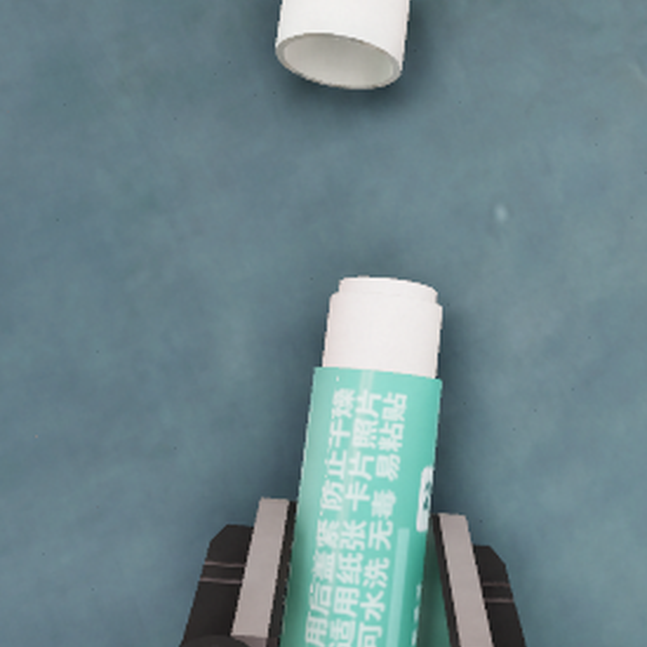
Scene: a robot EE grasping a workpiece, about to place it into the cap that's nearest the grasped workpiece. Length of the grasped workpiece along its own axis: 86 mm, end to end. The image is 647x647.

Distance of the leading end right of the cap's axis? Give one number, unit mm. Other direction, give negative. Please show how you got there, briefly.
Leading end at [388, 287], cap at [338, 63]
Gap along the axis ≈ 43.9 mm
Pushed straight in, it lands at [412, 75]
Its miss has a component of 75.0 px right
Scale that way ≈ 5.01 px/mm
Offset = 75.0 / 5.01 = 15.0 mm
=> 15.0
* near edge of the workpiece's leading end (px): [392, 278]
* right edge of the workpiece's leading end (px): [436, 292]
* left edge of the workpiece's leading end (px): [340, 281]
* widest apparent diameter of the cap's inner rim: 110 px
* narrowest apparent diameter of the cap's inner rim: 45 px
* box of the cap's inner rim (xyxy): [284, 37, 392, 86]
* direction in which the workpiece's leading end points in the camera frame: [0.09, -0.98, 0.19]
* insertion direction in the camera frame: [0.09, -0.98, 0.20]
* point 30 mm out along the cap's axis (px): [319, 207]
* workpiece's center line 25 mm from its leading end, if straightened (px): [373, 417]
